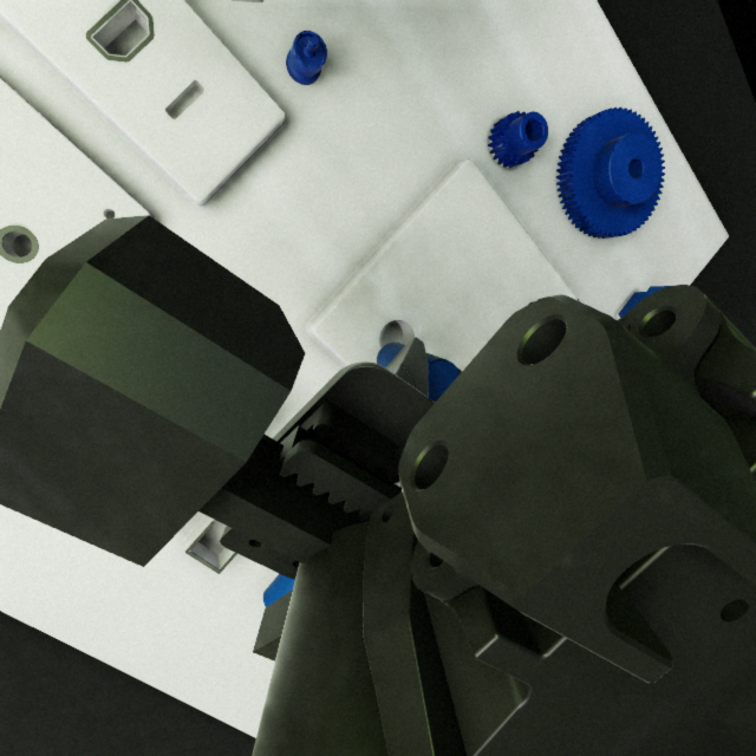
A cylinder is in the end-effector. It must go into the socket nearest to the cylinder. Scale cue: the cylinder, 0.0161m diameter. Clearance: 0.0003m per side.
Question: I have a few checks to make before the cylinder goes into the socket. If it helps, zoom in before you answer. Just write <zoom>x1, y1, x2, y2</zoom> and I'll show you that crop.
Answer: <zoom>360, 280, 510, 430</zoom>
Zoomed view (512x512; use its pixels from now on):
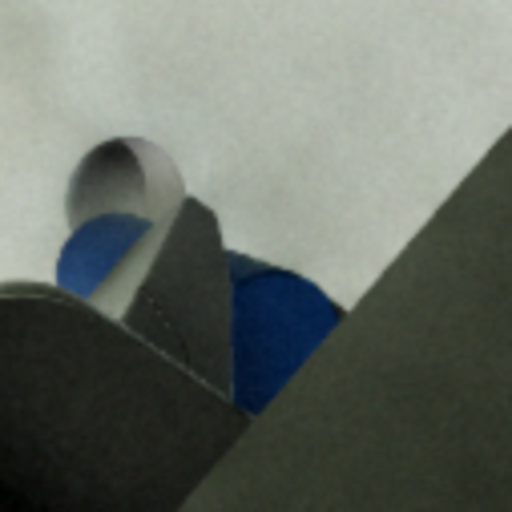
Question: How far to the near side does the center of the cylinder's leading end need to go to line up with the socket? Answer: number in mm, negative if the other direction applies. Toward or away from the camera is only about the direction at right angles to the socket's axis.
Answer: -1
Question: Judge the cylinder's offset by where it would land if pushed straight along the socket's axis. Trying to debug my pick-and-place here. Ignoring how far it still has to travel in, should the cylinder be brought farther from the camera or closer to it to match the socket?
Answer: Farther
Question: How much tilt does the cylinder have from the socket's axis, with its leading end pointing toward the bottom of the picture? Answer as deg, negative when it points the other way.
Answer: -2
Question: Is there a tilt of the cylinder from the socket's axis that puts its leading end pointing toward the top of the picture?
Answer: Yes
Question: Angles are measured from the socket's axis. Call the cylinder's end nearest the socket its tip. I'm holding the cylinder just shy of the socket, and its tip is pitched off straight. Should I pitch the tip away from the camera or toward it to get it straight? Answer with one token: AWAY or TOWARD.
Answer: TOWARD
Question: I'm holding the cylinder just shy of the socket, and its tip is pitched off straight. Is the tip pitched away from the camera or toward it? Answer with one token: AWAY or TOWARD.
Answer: AWAY
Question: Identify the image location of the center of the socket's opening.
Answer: (127, 201)
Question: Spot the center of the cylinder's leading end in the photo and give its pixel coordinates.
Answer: (113, 273)
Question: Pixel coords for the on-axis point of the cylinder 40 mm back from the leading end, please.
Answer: (236, 332)
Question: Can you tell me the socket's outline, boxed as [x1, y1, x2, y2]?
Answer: [67, 137, 185, 265]
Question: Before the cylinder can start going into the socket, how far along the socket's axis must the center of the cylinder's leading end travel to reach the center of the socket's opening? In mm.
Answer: 4 mm
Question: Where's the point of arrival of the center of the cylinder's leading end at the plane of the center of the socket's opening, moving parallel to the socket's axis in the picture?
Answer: (101, 269)
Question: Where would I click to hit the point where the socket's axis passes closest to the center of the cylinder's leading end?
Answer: (140, 204)
